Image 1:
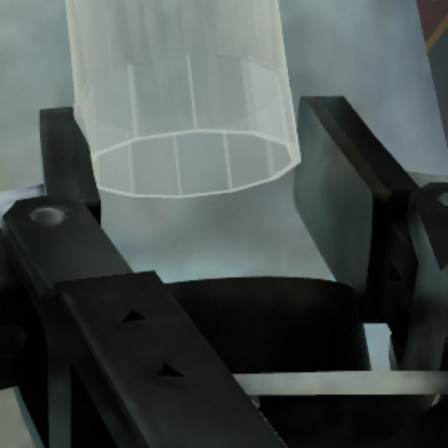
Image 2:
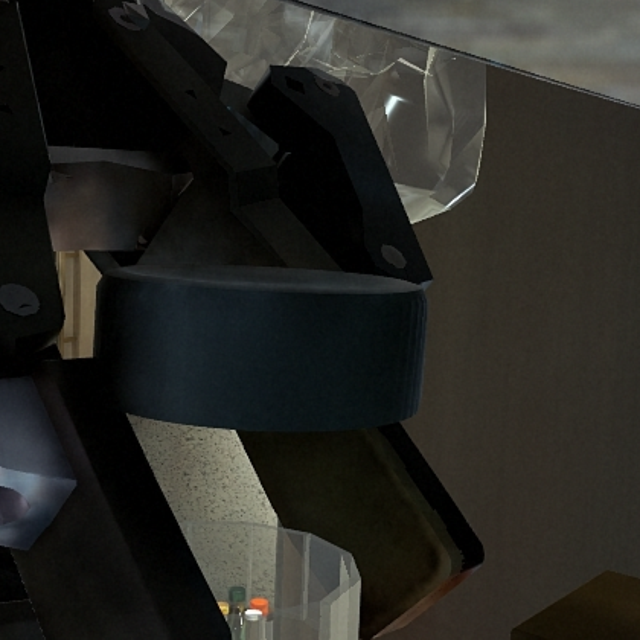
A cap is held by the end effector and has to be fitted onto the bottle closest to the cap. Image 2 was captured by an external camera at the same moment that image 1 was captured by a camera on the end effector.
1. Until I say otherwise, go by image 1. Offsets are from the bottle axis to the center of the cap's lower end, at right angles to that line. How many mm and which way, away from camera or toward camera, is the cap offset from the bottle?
3 mm away from the camera.
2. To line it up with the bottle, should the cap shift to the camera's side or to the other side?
the camera's side
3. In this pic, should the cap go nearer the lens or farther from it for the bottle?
Nearer
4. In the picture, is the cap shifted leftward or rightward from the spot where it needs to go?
It's shifted rightward.
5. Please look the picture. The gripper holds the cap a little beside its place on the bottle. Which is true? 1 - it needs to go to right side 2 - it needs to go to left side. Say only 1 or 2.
2
